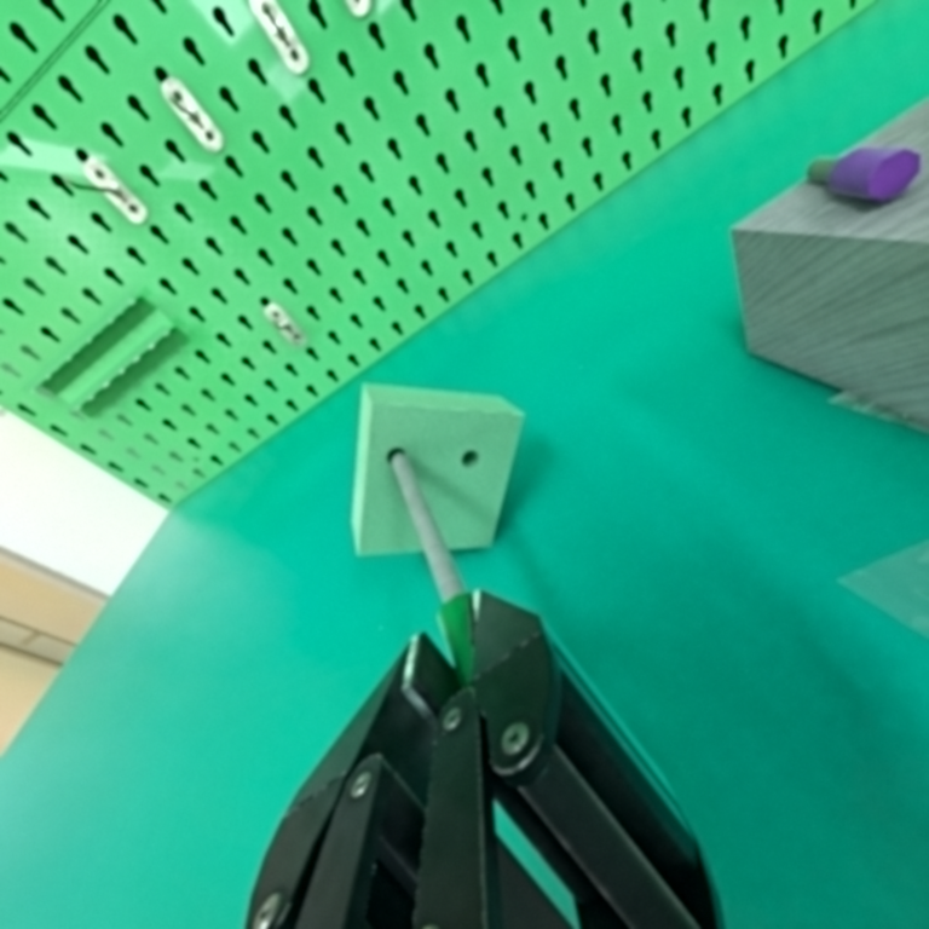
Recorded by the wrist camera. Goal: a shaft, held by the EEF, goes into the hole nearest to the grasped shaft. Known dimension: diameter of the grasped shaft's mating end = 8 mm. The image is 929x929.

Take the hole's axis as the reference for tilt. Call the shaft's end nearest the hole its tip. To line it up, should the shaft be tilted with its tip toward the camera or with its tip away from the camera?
Tilt it 6° with its tip away from the camera.
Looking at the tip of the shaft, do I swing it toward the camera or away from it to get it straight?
Away
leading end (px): (398, 457)
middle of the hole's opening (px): (396, 457)
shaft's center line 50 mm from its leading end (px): (424, 520)
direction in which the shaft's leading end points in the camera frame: [-0.34, -0.52, 0.78]
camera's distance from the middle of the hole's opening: 20.2 cm
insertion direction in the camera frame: [-0.33, -0.43, 0.84]
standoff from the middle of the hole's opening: 5 mm
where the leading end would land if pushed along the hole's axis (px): (396, 453)
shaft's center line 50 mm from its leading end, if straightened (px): (422, 510)
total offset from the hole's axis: 2 mm
